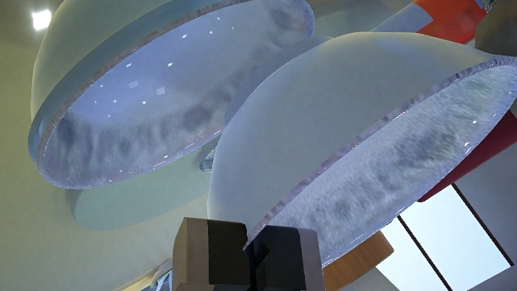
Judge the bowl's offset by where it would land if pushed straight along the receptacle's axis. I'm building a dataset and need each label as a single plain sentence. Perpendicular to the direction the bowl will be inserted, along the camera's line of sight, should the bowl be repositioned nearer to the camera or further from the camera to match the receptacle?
It should be repositioned further from the camera.
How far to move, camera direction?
12.7 mm away from the camera.
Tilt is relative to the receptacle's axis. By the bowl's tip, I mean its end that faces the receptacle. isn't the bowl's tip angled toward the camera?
no
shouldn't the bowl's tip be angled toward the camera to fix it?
yes
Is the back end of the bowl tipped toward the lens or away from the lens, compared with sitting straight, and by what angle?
Toward the lens, 10°
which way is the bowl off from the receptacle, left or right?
right
